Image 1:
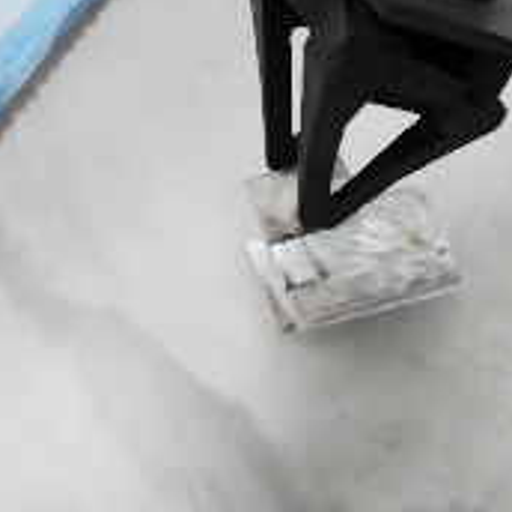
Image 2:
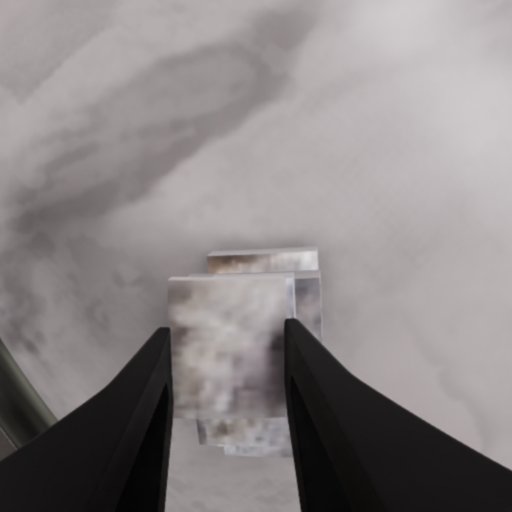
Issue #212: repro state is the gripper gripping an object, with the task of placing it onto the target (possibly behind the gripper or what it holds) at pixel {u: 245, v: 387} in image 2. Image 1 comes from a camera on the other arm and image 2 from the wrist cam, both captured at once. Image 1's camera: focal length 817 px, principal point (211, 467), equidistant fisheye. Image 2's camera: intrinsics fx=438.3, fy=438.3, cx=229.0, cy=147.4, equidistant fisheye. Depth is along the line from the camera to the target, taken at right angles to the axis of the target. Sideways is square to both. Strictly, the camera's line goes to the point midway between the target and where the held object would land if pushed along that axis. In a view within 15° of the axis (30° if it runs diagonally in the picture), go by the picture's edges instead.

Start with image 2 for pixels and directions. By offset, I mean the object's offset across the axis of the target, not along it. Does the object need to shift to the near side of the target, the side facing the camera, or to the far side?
far
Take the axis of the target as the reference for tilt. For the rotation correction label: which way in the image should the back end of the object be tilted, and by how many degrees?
Left, 8.2°
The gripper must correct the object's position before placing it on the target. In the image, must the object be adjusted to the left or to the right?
To the right
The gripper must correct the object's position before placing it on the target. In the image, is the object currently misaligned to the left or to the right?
To the left
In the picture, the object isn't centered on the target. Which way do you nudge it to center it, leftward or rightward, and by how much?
Rightward, 10.6 mm
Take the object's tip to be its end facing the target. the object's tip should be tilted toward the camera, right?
yes
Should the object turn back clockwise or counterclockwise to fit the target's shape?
counterclockwise
